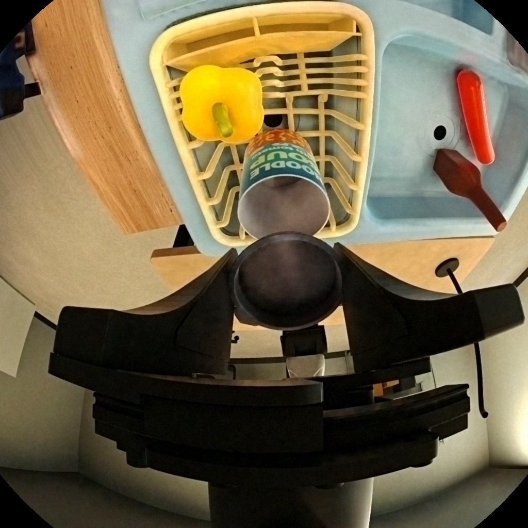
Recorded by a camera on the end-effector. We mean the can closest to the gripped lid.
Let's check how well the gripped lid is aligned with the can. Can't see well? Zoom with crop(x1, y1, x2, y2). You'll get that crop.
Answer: crop(150, 130, 370, 350)
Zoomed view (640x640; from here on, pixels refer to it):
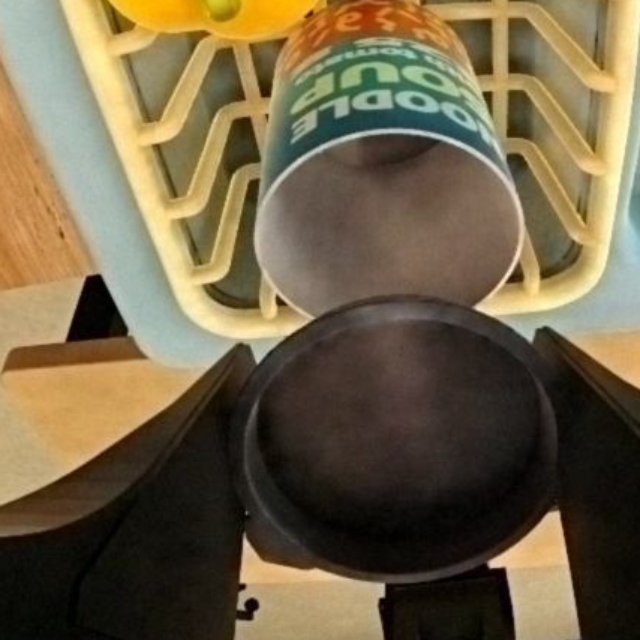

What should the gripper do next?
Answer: Tilt the gripped lid's rear end 22° further from the camera, pivoting on its leading end. Move the gripped lid 1.8 mm to the right and 12.6 mm nearer to the camera. Then push it straight in.
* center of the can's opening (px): (390, 244)
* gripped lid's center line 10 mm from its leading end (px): (401, 458)
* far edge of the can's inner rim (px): (398, 332)
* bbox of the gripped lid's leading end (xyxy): [254, 293, 541, 535]
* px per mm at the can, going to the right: 4.4
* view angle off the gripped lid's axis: 34°
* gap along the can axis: 41.7 mm
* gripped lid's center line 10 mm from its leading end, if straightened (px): (402, 471)
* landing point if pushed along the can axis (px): (387, 284)
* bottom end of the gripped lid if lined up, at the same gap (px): (405, 390)
